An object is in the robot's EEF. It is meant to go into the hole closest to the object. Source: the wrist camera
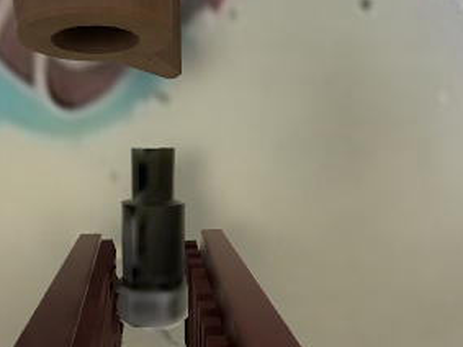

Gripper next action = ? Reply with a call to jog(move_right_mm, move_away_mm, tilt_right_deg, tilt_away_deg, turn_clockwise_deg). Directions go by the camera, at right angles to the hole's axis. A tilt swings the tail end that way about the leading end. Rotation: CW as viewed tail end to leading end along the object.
jog(-7.7, -1.4, 1, -6, 0)
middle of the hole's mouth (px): (95, 41)
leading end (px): (153, 147)
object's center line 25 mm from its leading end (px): (153, 301)
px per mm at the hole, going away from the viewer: 2.3
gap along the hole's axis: 14.4 mm
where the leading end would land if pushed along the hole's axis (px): (150, 43)
